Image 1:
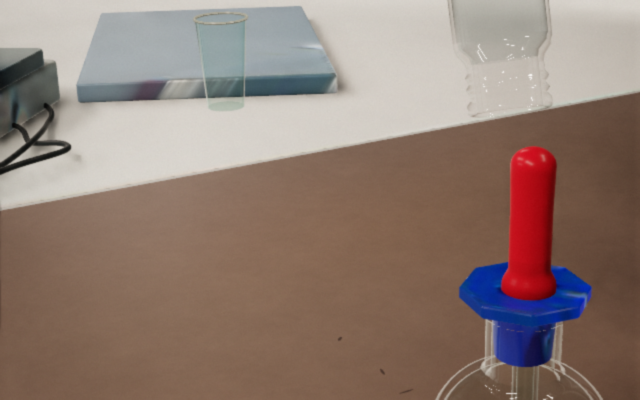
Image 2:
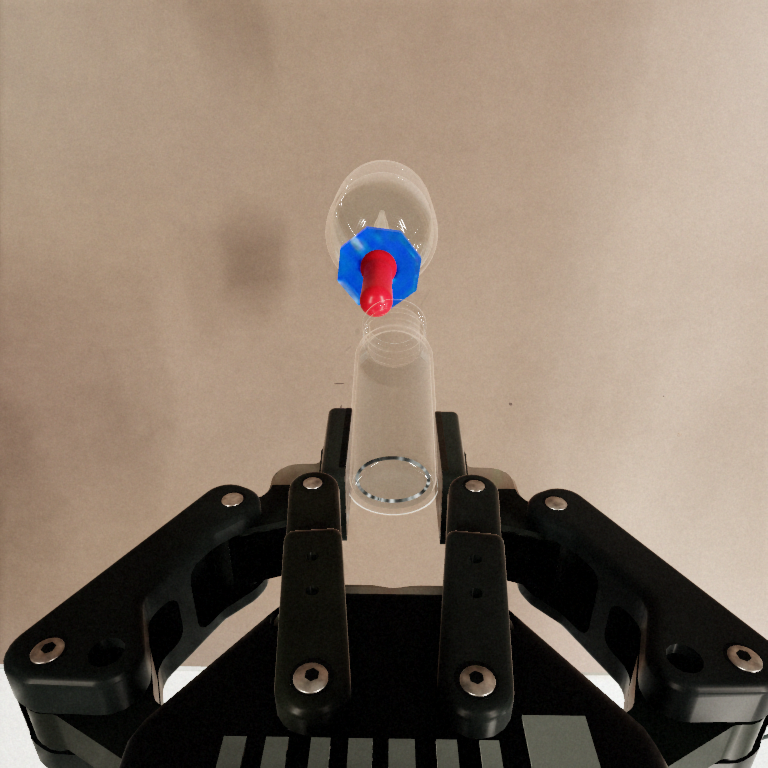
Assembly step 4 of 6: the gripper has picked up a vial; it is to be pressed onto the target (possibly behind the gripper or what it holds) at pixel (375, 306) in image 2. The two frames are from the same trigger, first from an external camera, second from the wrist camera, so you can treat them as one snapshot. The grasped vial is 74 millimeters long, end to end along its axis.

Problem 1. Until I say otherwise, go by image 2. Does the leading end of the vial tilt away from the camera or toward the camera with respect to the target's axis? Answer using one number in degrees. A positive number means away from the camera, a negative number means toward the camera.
-14
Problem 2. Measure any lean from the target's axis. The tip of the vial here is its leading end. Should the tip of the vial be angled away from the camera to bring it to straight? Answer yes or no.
yes
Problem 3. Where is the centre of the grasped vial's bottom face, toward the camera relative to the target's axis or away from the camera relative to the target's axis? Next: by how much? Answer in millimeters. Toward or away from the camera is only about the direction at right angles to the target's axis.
away, 2 mm
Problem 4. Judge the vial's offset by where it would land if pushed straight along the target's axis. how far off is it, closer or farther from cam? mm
farther, 2 mm
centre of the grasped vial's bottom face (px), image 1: [510, 111]
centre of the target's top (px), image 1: [534, 148]
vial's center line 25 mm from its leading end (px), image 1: [500, 19]
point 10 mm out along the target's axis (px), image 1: [535, 113]
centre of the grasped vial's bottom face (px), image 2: [394, 323]
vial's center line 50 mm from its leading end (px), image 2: [393, 426]
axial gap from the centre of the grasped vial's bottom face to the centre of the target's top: 11 mm
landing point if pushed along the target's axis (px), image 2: [394, 310]
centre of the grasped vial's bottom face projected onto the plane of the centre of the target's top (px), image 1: [509, 150]
